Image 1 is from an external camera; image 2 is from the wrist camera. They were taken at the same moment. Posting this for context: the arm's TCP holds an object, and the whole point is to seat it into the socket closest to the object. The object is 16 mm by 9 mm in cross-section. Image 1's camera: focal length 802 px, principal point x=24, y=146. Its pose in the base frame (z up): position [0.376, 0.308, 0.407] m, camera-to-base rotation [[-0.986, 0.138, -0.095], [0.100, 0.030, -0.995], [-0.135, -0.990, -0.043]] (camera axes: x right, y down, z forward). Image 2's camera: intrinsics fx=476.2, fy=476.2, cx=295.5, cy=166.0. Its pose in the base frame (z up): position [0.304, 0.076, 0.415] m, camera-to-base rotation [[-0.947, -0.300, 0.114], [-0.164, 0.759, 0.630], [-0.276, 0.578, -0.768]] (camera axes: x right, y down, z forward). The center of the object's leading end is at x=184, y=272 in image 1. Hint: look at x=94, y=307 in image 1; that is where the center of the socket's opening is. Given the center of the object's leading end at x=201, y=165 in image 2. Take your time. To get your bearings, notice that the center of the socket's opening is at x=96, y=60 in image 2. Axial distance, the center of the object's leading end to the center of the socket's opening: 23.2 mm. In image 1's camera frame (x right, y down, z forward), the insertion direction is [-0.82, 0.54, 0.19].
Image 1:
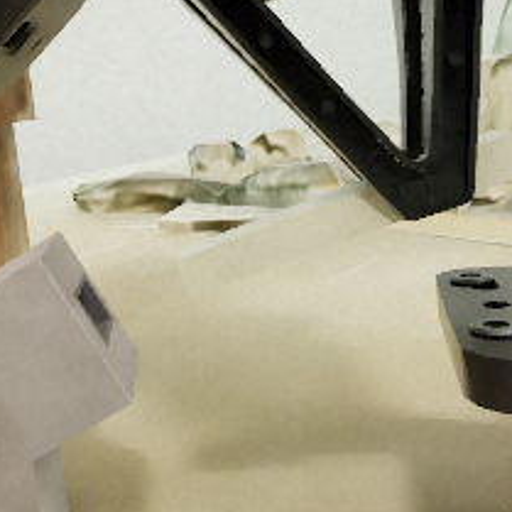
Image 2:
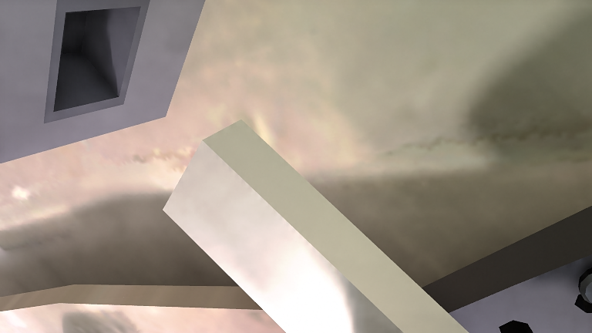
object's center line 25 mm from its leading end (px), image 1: x=286, y=234
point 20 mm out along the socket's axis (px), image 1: x=164, y=265
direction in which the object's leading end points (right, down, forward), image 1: [-0.89, 0.39, 0.25]
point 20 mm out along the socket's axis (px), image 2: x=171, y=150
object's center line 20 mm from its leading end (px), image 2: x=298, y=259
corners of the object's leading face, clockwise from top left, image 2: x=202, y=140, x=241, y=119, x=200, y=185, x=162, y=209
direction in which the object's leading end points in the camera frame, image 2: [-0.73, -0.68, 0.11]
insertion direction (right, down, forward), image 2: [-0.65, -0.70, 0.27]
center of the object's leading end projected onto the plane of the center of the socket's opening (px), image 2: x=115, y=64
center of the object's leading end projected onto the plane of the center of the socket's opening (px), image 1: x=102, y=321
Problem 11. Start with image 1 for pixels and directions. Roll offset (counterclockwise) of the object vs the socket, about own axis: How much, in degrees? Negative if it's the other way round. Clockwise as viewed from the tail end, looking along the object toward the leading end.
-4
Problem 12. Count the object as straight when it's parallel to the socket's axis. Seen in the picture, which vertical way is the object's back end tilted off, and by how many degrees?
Down, 10°
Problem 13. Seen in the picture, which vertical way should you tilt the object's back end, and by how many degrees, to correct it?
Up, 10°
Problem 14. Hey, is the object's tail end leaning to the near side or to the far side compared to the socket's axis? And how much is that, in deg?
near side, 1°
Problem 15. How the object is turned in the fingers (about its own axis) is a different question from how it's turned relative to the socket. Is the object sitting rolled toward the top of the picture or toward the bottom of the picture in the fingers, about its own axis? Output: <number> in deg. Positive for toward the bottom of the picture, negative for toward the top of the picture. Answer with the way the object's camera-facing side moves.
1
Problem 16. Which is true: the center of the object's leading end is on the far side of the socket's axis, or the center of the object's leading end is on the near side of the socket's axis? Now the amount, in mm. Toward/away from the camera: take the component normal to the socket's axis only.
near side, 0.8 mm
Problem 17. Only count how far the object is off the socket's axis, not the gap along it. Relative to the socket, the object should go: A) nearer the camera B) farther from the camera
B
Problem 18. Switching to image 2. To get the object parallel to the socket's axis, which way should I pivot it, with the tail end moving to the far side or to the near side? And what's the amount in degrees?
near side, 9°
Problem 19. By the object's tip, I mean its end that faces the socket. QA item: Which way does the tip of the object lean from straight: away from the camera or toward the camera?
The tip leans 9° toward the camera.
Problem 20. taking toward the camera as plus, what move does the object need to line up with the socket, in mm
+3.4 mm
